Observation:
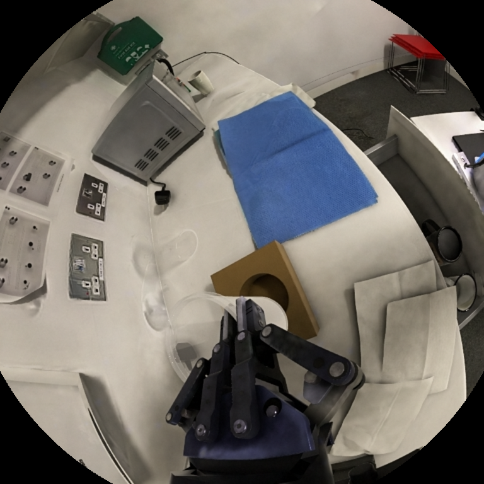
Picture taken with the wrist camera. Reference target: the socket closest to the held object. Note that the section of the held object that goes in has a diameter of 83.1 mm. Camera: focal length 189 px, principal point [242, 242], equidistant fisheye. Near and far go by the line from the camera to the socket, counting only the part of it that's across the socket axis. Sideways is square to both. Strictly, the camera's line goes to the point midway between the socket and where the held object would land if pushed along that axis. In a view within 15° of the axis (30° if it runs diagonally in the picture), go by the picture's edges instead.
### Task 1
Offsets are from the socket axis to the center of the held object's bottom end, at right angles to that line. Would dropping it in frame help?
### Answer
No
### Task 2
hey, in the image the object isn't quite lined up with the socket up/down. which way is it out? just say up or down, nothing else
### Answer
down
